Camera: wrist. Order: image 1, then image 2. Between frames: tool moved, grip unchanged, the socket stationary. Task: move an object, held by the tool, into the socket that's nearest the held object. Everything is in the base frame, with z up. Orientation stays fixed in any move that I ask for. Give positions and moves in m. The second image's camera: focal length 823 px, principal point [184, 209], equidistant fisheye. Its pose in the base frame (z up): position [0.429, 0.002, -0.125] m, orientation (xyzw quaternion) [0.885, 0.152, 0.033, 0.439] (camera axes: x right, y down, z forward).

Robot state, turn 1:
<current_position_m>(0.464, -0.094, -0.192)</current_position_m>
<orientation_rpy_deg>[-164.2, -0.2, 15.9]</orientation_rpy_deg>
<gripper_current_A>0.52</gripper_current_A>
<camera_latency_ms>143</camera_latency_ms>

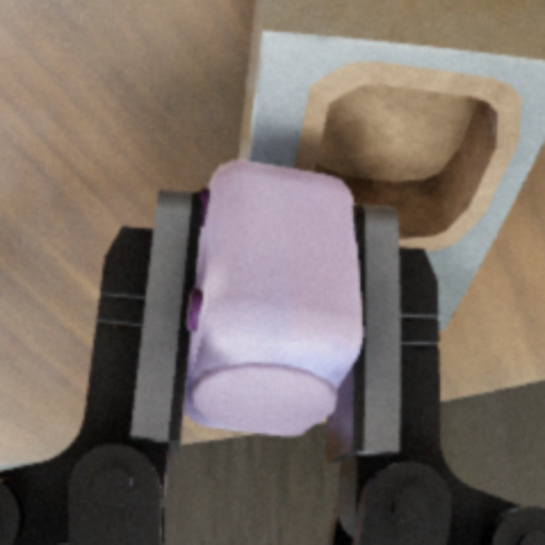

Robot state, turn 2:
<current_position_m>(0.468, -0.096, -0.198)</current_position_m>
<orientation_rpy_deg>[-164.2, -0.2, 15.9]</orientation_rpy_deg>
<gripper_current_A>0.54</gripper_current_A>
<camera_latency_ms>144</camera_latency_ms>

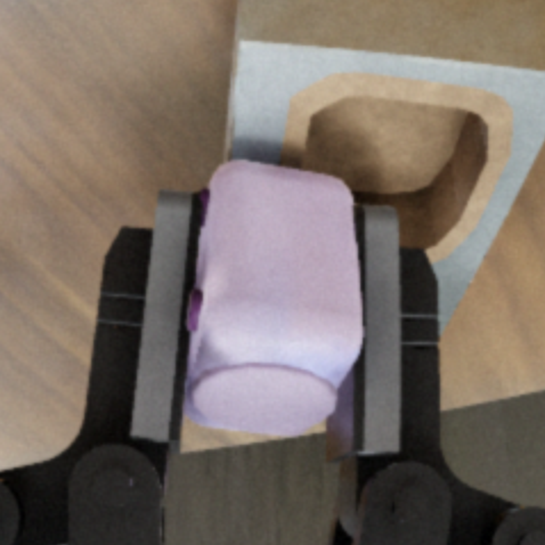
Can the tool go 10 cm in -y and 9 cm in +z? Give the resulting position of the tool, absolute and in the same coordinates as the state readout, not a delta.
(0.468, -0.196, -0.108)
